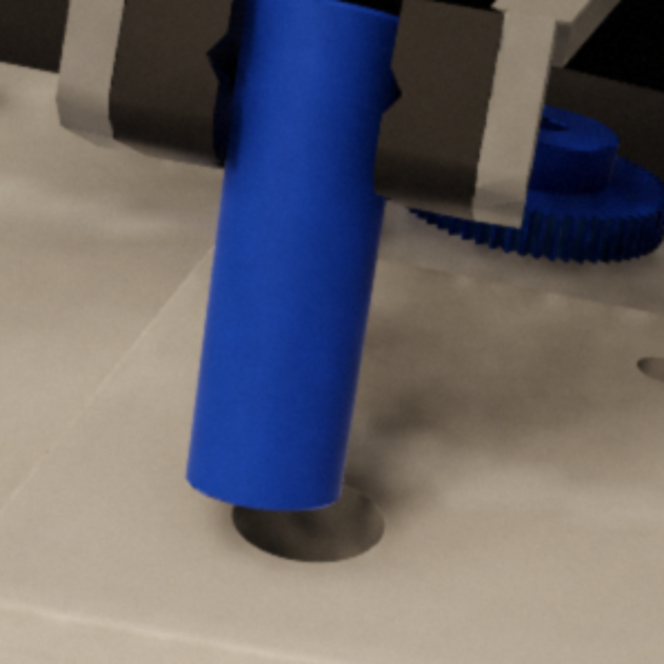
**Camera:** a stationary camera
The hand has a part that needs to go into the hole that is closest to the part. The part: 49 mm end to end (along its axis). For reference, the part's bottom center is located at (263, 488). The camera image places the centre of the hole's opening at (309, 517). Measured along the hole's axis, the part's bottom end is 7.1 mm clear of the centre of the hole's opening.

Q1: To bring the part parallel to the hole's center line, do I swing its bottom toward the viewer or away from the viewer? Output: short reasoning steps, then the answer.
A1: If it were straight, the part would be seen about 58° from end-on
It's seen about 74° from end-on
Its rear end leans 74 - 58 = 16° away from the viewer, so its bottom points toward the viewer
Answer: away

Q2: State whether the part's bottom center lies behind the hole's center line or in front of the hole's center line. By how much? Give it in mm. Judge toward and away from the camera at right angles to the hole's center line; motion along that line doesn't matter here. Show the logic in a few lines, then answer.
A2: Bottom at (263, 488), hole at (309, 517)
Gap along the axis ≈ 7.1 mm
Pushed straight in, it lands at (258, 544)
Its miss has a component of 31.5 px toward the viewer
Scale that way ≈ 5.11 px/mm
Offset = 31.5 / 5.11 = 6.2 mm
Answer: 6.2 mm in front
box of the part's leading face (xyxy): [184, 466, 340, 513]
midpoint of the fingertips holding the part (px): (300, 194)
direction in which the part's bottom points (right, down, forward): [-0.18, 0.96, 0.20]
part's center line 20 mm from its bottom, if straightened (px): (280, 316)
